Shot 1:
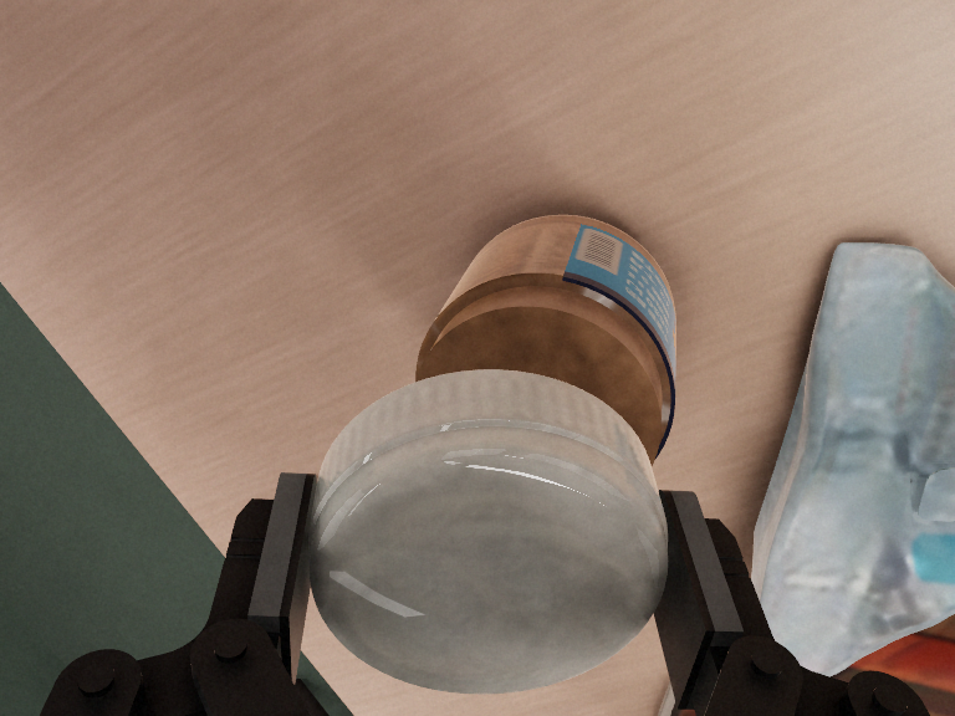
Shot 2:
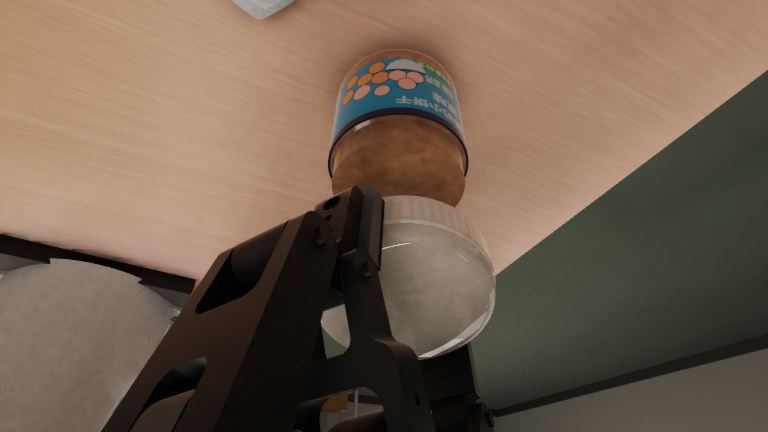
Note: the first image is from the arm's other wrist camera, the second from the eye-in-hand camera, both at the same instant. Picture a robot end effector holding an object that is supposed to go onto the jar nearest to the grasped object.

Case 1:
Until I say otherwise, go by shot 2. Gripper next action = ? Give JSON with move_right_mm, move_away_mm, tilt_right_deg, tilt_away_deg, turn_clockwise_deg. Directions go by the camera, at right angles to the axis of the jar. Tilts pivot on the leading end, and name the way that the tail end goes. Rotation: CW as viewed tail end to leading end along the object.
{"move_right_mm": -1.2, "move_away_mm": -4.5, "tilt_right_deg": 0, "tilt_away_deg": 16, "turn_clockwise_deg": 0}

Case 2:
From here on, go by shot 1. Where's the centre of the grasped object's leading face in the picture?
(485, 503)

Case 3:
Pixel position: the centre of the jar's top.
(533, 422)

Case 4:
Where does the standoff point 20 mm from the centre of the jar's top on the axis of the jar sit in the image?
(519, 466)

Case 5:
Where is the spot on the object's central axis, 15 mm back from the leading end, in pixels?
(488, 558)

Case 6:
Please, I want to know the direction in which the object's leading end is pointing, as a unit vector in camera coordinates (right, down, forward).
[-0.03, -0.58, 0.82]

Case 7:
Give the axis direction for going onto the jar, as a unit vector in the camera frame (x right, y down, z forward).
[0.21, -0.43, 0.88]

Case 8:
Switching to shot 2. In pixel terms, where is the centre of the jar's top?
(397, 190)

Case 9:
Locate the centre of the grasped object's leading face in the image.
(401, 265)

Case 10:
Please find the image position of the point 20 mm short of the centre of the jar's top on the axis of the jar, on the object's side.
(398, 225)

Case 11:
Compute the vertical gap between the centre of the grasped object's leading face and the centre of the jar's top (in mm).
38

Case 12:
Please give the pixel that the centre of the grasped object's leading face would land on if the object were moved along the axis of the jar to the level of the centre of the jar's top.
(400, 196)

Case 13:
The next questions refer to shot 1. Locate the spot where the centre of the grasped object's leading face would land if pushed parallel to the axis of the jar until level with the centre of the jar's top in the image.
(515, 415)

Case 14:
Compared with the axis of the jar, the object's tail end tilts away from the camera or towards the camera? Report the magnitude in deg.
6° away

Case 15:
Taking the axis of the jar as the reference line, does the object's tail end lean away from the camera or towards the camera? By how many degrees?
6° away

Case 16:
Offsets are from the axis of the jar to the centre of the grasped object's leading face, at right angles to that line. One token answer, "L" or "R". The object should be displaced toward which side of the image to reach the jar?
R
